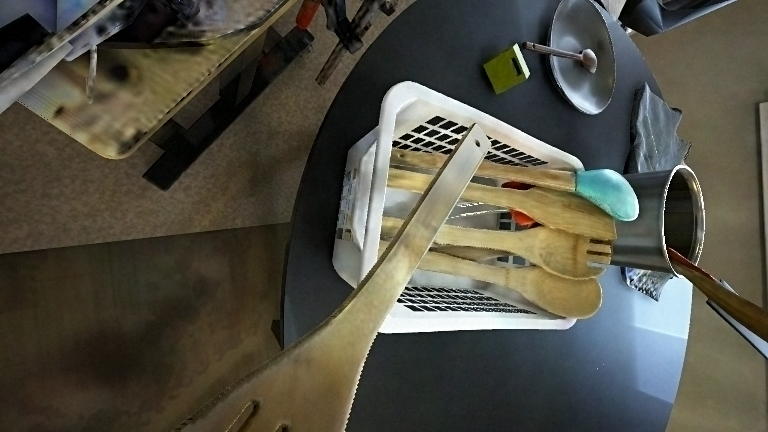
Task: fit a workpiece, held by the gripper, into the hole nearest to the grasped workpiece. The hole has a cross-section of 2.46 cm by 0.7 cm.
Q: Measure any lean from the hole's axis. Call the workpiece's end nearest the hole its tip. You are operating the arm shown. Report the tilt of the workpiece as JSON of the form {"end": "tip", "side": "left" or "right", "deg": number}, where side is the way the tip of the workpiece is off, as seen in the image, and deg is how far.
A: {"end": "tip", "side": "right", "deg": 3}

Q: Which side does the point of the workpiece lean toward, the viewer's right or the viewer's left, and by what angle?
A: The viewer's right, 3°

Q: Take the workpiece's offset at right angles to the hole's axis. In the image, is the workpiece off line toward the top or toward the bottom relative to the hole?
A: Toward the bottom

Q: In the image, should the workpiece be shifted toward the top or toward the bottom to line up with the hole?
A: Toward the top

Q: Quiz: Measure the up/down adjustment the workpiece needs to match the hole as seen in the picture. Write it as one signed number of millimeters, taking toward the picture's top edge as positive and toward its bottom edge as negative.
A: +6.0 mm

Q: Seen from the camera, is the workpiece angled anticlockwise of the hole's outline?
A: Yes

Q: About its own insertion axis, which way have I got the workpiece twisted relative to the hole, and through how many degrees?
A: Counterclockwise, through 8 degrees.

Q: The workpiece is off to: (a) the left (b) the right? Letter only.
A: b

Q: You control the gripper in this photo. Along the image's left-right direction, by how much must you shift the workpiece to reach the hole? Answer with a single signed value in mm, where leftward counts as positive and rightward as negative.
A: +9.1 mm

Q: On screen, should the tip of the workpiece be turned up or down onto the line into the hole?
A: down

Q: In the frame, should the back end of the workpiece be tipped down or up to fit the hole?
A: up

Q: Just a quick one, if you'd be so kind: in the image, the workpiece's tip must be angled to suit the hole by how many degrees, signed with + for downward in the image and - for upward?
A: +4°
